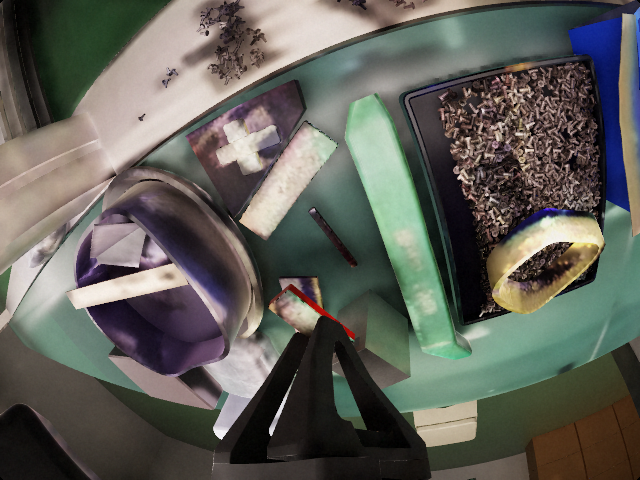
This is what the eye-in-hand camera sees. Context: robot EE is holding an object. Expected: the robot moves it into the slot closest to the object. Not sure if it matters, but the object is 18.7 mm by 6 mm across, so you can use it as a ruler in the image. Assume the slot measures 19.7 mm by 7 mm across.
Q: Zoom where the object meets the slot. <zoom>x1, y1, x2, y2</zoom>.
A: <zoom>270, 270, 410, 410</zoom>
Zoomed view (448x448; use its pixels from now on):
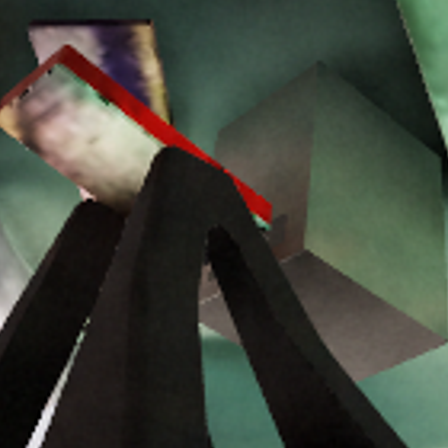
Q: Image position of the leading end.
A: x=234, y=239
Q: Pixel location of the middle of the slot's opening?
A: x=246, y=248
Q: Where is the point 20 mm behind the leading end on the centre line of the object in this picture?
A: x=151, y=178
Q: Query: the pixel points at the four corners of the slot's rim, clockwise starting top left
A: x=213, y=253, x=287, y=211, x=284, y=242, x=207, y=282
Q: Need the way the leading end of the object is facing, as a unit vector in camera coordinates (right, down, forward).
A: [0.73, 0.65, 0.21]
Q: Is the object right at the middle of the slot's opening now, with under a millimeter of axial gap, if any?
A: No
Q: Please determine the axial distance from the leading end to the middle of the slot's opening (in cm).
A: 0.4
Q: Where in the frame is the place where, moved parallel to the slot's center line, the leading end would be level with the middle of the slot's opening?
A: x=251, y=250
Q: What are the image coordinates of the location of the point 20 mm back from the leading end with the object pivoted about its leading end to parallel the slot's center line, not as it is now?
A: x=148, y=181
